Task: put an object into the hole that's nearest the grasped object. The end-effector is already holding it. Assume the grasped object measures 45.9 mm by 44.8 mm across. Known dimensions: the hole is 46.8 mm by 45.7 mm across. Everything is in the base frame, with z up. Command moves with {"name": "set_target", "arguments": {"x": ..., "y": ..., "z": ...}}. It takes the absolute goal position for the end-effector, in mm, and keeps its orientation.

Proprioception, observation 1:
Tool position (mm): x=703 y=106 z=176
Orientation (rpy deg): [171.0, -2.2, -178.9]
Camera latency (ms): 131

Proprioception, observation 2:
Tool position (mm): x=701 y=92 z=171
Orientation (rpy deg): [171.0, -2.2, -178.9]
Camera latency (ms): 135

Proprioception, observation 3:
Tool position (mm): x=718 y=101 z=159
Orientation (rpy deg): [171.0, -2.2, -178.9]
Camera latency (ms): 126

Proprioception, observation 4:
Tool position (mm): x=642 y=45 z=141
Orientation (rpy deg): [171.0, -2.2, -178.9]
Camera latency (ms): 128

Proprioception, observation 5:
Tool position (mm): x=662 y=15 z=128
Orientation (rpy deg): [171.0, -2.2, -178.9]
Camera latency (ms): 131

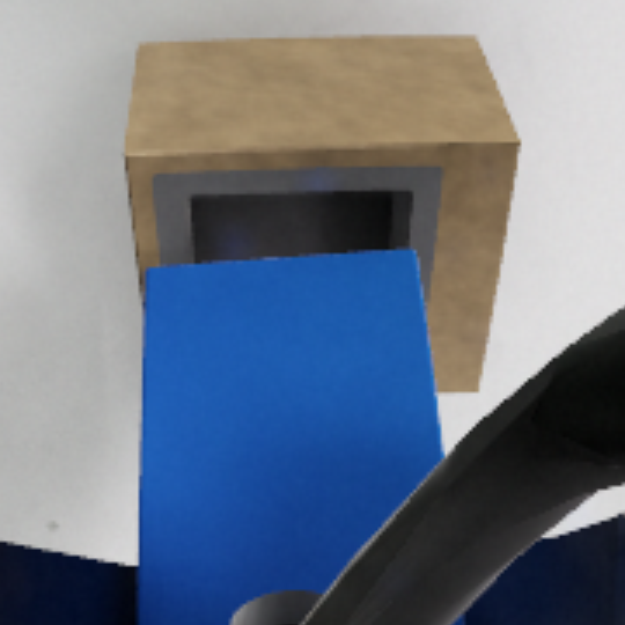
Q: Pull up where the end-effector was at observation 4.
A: x=642 y=45 z=141
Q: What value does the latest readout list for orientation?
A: [171.0, -2.2, -178.9]
